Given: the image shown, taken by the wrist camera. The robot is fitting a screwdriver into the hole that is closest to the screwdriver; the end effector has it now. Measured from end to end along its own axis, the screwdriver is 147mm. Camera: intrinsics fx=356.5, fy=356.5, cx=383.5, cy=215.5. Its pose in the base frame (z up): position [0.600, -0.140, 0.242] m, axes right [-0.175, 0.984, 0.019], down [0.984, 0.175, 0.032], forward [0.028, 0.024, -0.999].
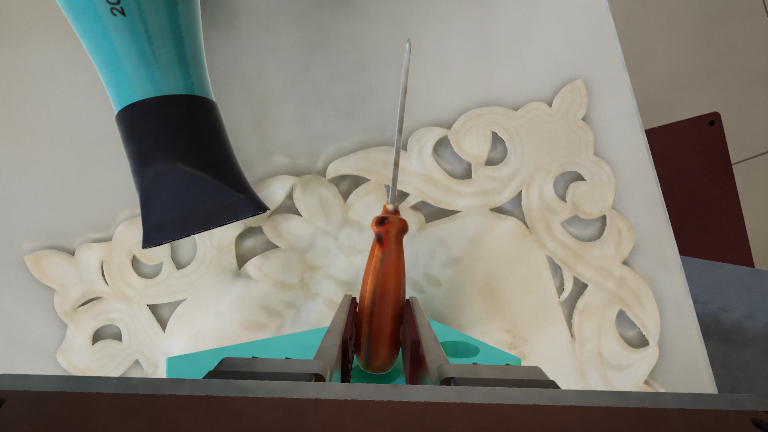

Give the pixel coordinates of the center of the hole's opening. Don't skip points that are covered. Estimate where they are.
(374, 372)

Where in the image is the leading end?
(374, 371)

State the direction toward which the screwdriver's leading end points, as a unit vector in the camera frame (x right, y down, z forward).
[-0.10, 0.99, -0.10]

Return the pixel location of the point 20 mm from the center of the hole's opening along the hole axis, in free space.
(374, 325)

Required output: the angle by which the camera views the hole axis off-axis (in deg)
64 degrees

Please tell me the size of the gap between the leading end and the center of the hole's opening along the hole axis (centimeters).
0.18 cm

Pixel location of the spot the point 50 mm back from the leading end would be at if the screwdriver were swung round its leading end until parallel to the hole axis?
(374, 251)

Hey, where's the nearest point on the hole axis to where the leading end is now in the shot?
(374, 368)

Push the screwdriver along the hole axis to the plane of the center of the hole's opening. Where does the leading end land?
(374, 375)

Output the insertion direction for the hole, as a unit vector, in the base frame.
[0.98, 0.18, 0.00]

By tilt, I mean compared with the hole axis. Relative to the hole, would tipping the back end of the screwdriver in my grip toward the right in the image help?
No

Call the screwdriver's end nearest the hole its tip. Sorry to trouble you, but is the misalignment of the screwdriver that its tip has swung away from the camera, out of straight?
No

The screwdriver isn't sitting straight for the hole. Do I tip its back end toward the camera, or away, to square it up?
Toward

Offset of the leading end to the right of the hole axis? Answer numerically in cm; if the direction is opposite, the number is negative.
-0.01

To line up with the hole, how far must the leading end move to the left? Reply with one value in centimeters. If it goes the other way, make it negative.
-0.01

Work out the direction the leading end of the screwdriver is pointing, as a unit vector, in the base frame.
[0.99, 0.07, 0.13]

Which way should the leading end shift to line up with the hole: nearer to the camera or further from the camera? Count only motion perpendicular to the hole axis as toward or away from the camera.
Further

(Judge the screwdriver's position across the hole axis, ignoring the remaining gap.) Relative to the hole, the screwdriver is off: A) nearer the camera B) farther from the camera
A
